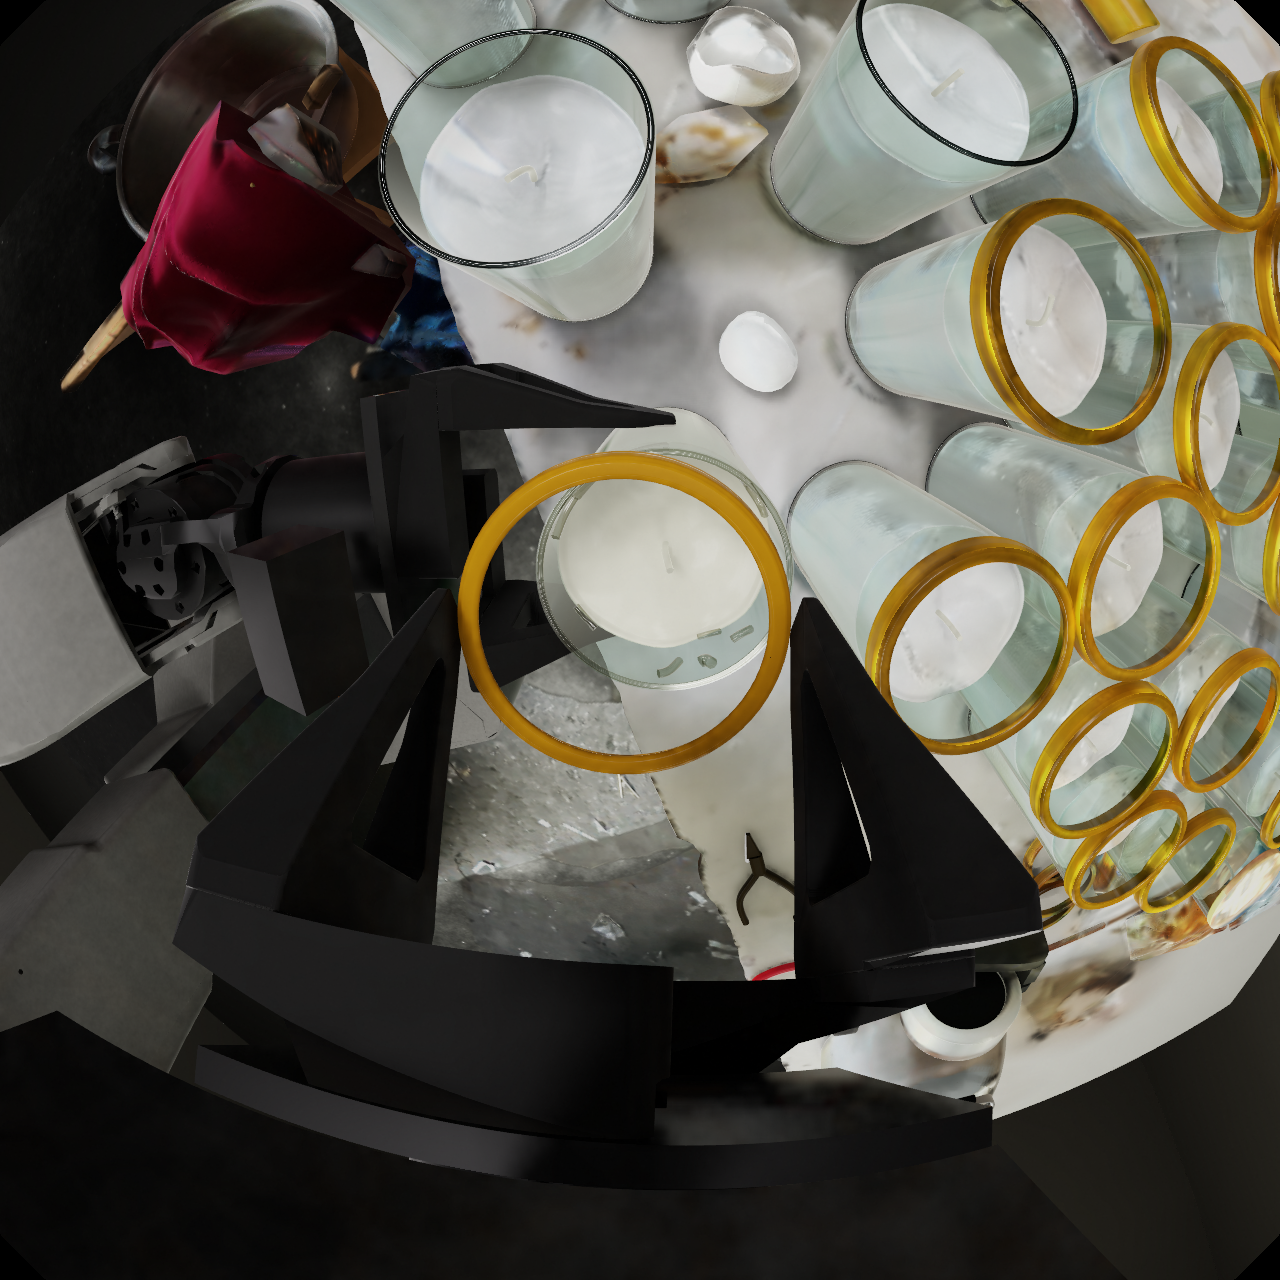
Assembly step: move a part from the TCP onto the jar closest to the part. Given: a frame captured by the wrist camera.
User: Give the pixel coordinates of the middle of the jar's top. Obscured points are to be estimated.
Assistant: [664, 578]
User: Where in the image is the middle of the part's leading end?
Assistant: [623, 617]
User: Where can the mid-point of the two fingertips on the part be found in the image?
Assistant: [622, 609]
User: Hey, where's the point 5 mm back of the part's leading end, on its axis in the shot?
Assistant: [622, 623]
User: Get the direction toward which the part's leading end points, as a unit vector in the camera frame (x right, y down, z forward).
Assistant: [0.02, -0.33, 0.94]
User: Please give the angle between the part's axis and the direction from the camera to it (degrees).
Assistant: 17°
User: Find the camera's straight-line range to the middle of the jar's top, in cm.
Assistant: 16.0 cm
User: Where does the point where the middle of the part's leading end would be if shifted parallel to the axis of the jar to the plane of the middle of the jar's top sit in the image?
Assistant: [630, 580]
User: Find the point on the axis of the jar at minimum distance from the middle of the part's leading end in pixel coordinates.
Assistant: [664, 614]
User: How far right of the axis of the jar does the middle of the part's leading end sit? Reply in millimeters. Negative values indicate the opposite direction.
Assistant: -9.1
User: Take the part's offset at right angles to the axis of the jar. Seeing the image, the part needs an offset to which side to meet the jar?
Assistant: The right
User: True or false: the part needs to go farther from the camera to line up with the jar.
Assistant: False
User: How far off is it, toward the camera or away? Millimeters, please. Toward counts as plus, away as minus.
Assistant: -1.6 mm
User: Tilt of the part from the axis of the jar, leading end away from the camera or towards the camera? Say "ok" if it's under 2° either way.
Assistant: Away
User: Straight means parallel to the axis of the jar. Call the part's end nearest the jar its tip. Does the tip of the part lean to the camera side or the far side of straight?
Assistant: It leans to the far side, by 7°.
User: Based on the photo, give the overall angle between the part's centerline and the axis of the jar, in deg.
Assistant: 7°
